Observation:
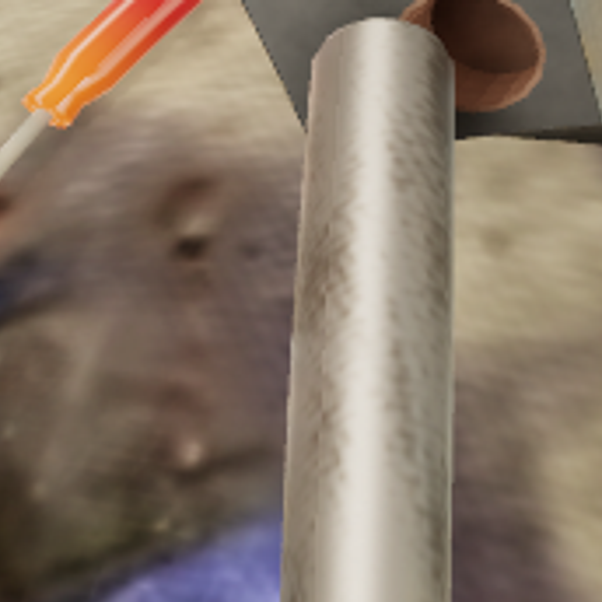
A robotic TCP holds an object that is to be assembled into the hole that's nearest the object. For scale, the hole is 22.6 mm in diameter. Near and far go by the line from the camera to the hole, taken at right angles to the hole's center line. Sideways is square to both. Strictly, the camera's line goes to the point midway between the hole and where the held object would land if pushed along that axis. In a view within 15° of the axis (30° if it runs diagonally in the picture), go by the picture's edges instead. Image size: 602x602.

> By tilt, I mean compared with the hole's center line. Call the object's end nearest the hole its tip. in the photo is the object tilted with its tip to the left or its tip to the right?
left

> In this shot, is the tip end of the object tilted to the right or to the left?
It's tilted to the left.

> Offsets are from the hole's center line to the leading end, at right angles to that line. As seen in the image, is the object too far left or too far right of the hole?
Too far left

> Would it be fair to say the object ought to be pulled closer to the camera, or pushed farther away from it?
pulled

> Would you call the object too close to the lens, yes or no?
No

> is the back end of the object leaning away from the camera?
yes

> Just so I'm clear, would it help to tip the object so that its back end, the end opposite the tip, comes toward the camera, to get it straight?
Yes

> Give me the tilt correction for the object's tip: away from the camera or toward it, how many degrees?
Away from the camera, 15°
